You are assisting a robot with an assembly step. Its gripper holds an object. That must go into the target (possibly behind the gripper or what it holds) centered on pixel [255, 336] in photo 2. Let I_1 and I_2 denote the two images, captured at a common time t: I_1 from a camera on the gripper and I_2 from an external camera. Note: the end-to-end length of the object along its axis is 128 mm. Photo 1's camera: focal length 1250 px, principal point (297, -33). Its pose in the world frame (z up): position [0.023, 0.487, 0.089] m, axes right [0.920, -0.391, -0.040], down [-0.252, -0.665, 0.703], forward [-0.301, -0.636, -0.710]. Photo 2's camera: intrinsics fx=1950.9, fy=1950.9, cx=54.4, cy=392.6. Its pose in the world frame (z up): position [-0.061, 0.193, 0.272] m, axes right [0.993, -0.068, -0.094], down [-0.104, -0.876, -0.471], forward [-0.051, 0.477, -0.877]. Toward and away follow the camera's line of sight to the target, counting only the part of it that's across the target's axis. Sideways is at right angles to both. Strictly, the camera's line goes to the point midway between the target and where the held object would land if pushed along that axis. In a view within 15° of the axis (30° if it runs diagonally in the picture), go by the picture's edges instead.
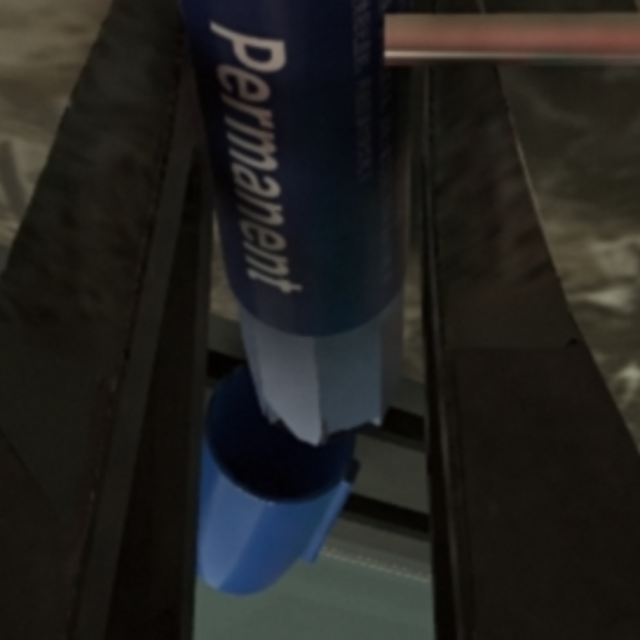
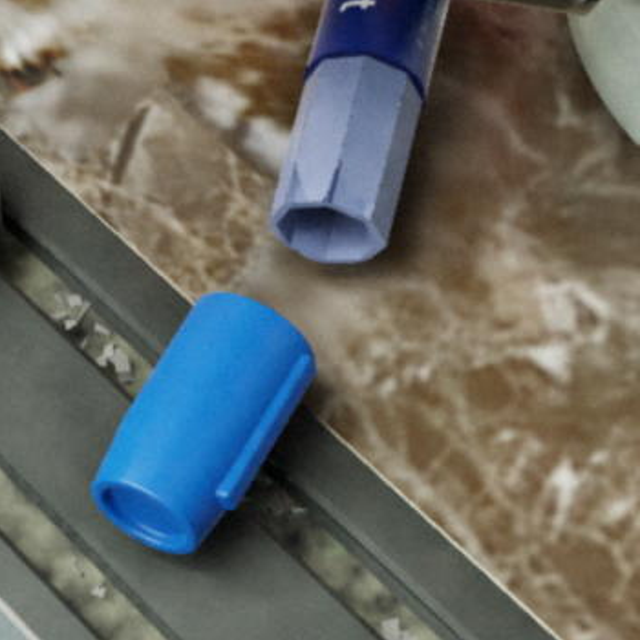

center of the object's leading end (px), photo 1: (326, 373)
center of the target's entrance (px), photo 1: (281, 426)
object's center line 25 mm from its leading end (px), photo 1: (318, 266)
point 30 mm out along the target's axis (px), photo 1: (328, 307)
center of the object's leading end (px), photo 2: (326, 234)
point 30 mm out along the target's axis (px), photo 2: (343, 193)
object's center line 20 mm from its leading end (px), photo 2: (354, 128)
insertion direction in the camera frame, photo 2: [-0.51, 0.76, -0.40]
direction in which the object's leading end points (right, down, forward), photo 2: [-0.28, 0.87, -0.41]
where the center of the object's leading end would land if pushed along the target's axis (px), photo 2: (266, 331)
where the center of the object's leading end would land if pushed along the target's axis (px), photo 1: (294, 449)

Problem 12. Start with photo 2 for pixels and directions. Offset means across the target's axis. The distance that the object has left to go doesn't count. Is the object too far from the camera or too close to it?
Too close to the camera, by 3.2 mm.

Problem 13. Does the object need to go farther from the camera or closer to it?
Farther from the camera, by 3.2 mm.

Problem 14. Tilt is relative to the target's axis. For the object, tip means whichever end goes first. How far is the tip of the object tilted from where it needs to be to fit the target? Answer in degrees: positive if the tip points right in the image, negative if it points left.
+14°
